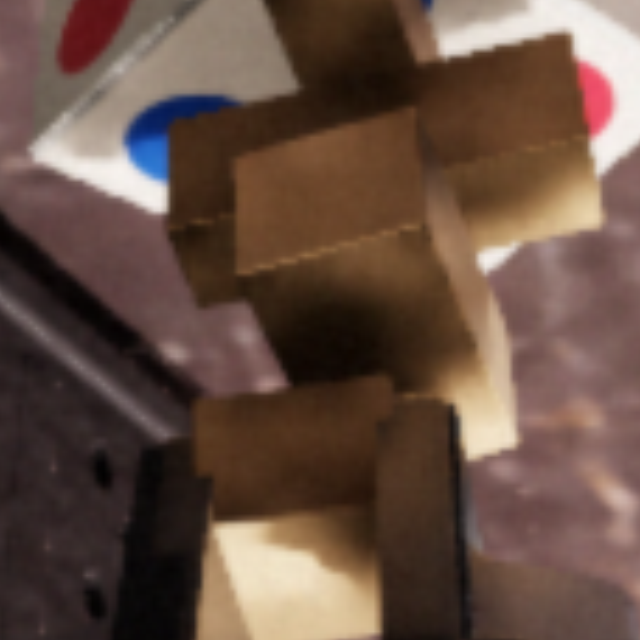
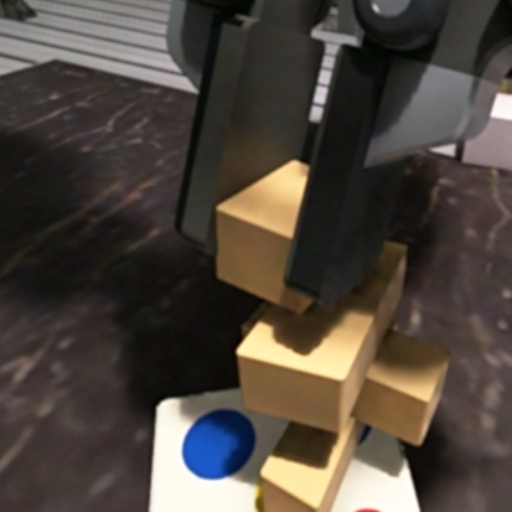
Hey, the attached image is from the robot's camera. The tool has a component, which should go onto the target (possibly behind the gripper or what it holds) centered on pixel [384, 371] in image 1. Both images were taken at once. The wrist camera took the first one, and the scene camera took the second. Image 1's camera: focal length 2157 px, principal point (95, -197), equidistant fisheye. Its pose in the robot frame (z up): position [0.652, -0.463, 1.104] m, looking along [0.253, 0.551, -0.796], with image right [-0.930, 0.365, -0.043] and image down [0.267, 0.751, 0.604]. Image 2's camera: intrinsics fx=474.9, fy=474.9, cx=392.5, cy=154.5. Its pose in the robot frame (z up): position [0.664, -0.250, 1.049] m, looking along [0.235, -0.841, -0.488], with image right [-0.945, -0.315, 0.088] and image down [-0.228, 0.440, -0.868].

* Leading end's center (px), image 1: (314, 449)
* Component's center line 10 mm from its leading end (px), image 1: (318, 536)
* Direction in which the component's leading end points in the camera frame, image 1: [0.03, -0.55, 0.83]
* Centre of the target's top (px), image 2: (334, 290)
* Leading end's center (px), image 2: (293, 263)
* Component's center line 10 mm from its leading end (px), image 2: (295, 217)
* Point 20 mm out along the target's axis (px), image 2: (338, 203)
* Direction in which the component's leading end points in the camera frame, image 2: [-0.14, 0.88, 0.45]
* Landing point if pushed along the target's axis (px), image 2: (293, 285)
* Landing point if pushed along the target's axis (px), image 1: (312, 400)

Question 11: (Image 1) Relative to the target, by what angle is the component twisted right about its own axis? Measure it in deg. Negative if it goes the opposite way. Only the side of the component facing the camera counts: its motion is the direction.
4

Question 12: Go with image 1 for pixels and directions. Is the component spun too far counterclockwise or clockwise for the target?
Clockwise

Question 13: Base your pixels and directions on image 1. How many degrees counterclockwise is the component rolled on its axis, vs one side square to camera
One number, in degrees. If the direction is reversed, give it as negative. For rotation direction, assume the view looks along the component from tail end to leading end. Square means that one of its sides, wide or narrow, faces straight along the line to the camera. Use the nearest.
11

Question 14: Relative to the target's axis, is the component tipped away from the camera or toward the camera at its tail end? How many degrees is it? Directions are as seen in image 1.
4° toward

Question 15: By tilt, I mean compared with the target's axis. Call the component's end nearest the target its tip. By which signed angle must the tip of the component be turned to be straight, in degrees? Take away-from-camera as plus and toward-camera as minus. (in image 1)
-4°

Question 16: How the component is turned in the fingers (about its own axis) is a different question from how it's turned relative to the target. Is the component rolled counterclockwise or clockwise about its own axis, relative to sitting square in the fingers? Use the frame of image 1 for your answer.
Counterclockwise

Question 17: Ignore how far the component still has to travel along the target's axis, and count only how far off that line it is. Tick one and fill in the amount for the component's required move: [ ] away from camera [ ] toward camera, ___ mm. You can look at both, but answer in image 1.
Toward camera, 4 mm

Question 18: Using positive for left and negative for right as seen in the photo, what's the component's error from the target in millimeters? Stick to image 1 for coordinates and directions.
+7 mm

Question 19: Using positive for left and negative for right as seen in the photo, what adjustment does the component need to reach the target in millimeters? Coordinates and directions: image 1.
-7 mm

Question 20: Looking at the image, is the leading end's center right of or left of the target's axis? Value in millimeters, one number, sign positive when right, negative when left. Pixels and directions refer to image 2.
-8

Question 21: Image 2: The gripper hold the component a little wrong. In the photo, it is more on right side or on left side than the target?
Left side
